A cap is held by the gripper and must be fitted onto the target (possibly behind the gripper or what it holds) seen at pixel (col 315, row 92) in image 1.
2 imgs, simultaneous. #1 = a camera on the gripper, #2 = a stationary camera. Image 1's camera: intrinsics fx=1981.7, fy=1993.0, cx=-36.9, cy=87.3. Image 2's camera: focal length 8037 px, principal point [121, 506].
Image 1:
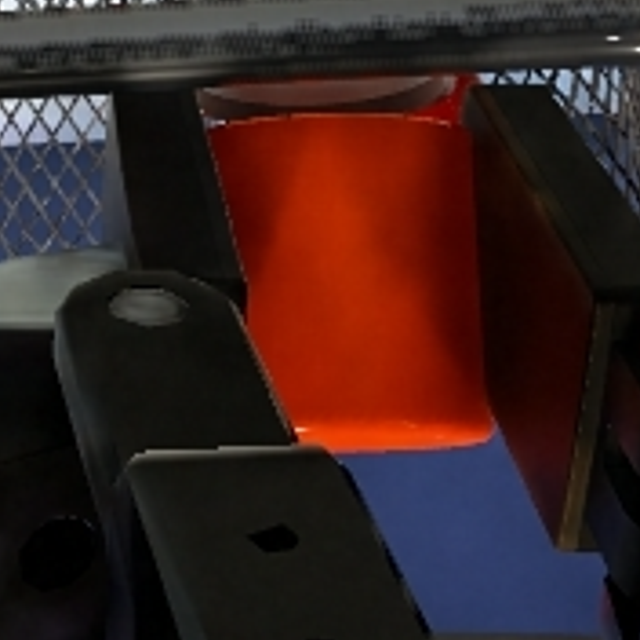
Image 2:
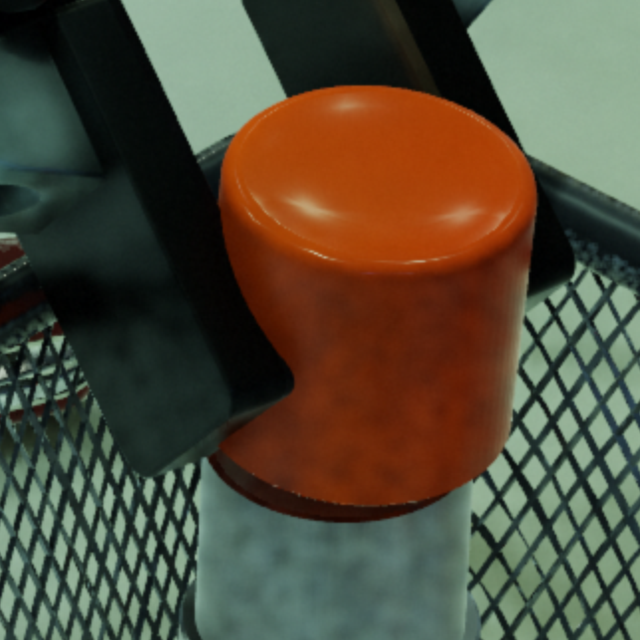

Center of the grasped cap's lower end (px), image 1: [316, 146]
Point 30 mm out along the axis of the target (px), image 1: [332, 445]
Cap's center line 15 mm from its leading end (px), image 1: [324, 321]
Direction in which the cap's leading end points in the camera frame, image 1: [0.00, -0.97, 0.23]
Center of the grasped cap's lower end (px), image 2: [354, 408]
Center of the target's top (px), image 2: [339, 440]
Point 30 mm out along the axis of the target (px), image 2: [352, 151]
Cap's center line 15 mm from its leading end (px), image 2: [369, 270]
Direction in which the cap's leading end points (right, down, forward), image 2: [-0.07, 0.78, 0.63]
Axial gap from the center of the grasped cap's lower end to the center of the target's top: 0.4 cm
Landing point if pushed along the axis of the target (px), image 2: [352, 449]
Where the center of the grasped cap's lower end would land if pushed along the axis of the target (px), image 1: [314, 98]
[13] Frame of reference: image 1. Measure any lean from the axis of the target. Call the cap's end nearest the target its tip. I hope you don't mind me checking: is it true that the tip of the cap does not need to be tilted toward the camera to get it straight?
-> Yes
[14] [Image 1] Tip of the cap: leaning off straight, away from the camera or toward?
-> Toward
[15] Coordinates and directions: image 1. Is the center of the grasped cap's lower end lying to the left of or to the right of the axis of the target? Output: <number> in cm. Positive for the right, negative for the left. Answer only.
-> 0.0
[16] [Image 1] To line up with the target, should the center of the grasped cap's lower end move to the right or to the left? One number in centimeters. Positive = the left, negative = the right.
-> 0.0
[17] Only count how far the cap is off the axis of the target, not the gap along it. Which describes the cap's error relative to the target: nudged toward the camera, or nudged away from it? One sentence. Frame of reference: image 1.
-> It's nudged away from the camera.
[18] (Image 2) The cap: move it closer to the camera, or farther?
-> Farther
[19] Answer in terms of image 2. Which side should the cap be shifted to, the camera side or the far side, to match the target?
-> The far side, 1 mm.
